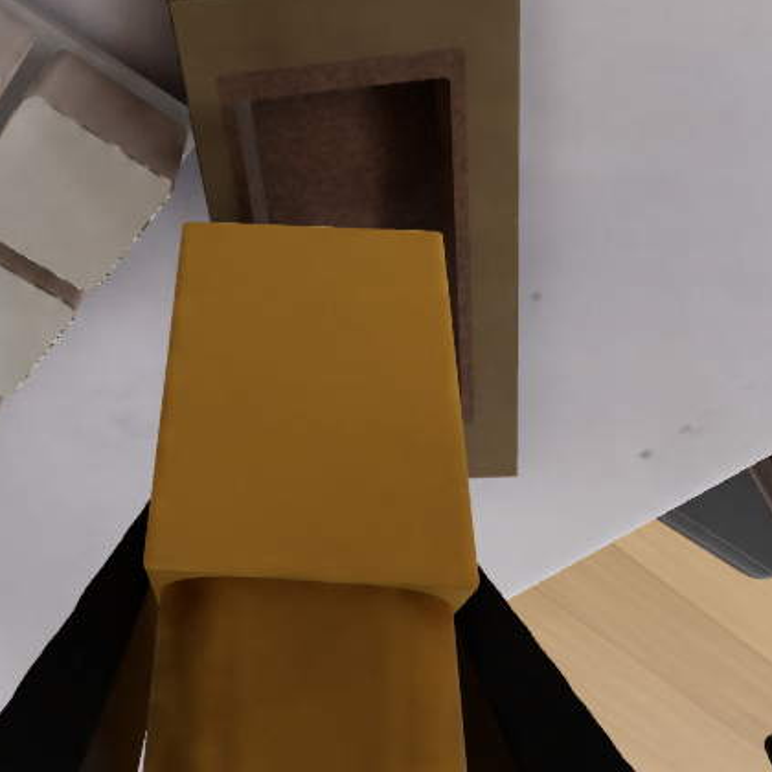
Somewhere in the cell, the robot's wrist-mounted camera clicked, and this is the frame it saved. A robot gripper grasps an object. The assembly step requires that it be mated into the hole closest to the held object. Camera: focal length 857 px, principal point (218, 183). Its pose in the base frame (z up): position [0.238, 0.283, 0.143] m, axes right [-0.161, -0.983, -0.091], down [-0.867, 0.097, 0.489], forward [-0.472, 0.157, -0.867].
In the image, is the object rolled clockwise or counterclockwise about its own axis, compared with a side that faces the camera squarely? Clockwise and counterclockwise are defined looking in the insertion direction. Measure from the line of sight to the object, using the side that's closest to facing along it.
clockwise

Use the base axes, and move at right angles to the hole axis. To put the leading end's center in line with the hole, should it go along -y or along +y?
-y

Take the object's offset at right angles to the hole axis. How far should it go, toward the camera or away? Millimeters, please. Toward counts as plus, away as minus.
-2 mm

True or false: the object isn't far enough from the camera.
True

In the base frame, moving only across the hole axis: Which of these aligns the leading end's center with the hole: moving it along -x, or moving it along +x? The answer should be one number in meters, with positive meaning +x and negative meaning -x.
-0.002

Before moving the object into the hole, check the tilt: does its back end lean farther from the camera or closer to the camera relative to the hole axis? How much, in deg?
23° farther

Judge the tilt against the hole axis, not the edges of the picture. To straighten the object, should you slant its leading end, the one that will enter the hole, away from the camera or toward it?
away

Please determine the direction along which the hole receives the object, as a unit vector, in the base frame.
[0.00, 0.00, -1.00]

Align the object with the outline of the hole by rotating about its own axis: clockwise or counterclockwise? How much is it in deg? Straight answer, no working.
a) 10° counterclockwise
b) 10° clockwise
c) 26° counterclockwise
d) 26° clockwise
a

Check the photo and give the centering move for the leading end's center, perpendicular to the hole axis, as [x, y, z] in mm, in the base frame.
[-2.4, -9.2, 0.0]
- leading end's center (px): (298, 348)
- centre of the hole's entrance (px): (357, 267)
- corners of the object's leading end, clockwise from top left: (181, 219), (443, 229), (377, 435), (203, 426)
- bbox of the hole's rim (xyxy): [233, 76, 461, 415]
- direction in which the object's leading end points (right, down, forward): [0.07, -0.79, 0.60]
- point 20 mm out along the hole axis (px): (364, 347)
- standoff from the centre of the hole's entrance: 0.022 m
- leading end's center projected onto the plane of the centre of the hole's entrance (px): (299, 259)
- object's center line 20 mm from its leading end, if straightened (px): (297, 456)
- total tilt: 23°
